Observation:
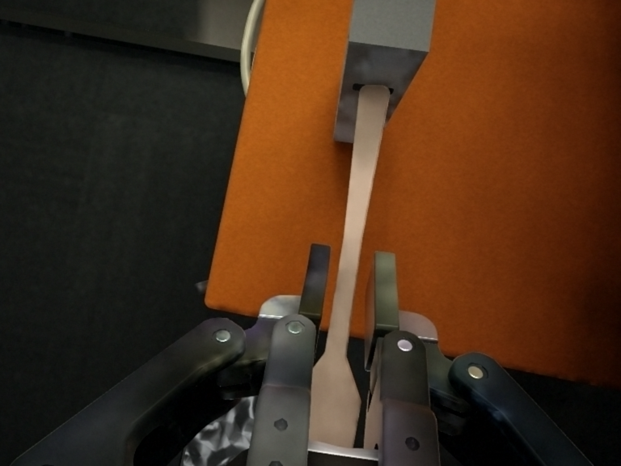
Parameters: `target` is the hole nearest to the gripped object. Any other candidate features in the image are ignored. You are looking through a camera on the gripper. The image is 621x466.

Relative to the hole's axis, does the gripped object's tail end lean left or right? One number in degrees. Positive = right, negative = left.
-1
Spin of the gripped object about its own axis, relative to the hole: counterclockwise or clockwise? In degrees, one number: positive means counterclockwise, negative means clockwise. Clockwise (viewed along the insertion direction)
17
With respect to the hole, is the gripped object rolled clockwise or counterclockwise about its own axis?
counterclockwise
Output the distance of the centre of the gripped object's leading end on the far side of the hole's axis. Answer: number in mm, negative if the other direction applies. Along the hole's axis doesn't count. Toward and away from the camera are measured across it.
-4.4
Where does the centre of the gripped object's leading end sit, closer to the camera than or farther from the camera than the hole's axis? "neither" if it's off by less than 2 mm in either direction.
closer
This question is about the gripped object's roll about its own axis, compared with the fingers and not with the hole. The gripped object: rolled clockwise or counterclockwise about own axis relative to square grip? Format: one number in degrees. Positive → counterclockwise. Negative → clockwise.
16
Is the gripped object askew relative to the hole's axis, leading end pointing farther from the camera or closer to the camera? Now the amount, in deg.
farther, 1°
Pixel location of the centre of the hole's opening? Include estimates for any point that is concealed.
(372, 89)
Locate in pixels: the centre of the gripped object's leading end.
(375, 85)
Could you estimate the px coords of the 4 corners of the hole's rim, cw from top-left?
(353, 83), (394, 88), (391, 95), (351, 89)
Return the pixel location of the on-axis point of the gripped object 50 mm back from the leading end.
(356, 213)
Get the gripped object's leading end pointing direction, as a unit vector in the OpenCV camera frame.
[0.15, -0.99, 0.05]
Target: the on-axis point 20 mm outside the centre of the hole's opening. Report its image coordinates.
(365, 138)
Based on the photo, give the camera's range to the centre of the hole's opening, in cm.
18.5 cm
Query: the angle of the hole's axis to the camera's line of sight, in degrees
70°
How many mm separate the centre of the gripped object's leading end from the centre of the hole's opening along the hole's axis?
0.3 mm
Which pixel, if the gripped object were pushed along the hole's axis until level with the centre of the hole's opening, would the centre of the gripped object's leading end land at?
(375, 85)
